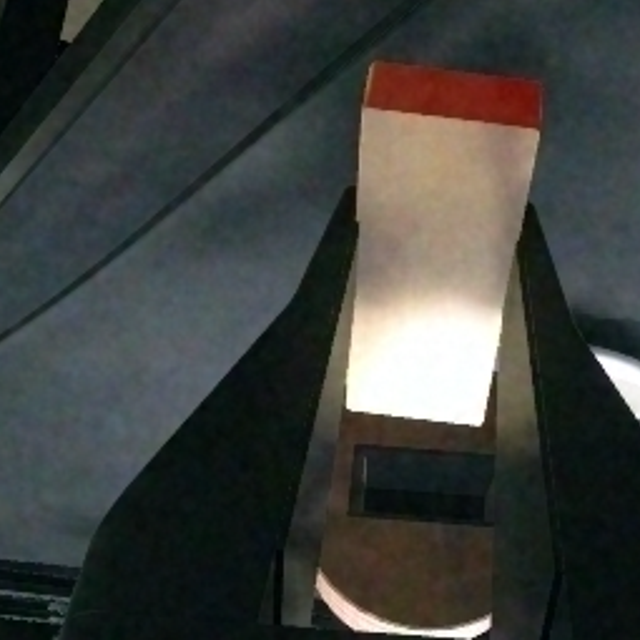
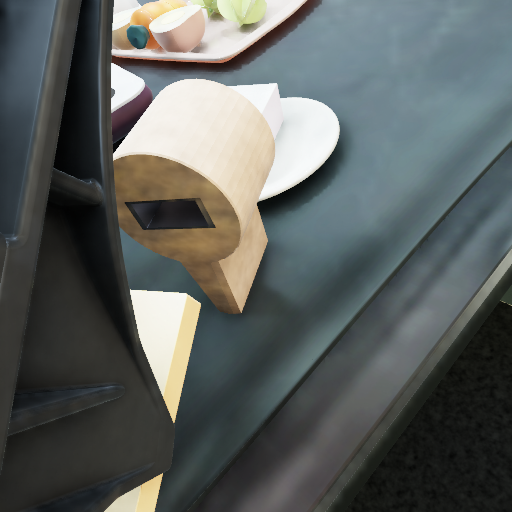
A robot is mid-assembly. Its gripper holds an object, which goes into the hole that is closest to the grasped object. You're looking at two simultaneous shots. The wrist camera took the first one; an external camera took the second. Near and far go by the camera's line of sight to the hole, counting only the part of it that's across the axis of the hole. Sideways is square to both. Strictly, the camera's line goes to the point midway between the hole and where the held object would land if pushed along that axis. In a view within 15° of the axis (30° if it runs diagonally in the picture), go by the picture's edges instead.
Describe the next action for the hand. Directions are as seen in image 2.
Swing the object's back end 12.4° left and 13.5° closer to the camera, pivoting on its leading end. Roll it 2.4° counterclockwise, as seen from its back end. Shift the object 10.6 mm left and 3.9 mm closer to the camera. Then slide it straight in.

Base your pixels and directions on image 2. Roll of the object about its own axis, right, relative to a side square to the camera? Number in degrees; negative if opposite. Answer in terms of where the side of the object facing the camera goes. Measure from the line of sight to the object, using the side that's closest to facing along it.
-35.3

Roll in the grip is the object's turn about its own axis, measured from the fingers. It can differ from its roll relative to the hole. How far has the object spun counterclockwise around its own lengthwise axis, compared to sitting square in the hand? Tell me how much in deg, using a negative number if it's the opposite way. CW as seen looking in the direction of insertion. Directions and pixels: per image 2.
-2.5
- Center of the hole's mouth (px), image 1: (431, 485)
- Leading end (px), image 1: (416, 395)
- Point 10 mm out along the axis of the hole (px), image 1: (434, 475)
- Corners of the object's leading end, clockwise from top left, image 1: (352, 365), (486, 381), (482, 426), (345, 410)
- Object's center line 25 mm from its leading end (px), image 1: (427, 312)
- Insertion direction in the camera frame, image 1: [-0.09, 0.42, 0.90]
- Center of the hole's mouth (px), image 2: (169, 214)
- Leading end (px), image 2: (162, 295)
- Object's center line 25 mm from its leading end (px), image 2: (142, 373)
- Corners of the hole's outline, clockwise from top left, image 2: (130, 204), (195, 200), (209, 225), (146, 227)
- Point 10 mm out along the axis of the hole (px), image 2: (157, 235)
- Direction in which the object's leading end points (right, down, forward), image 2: [0.17, -0.92, 0.35]
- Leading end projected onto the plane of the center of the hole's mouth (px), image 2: (193, 234)
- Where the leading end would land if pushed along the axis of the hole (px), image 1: (411, 431)

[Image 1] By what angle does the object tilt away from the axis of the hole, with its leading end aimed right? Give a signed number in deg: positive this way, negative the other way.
-1.4
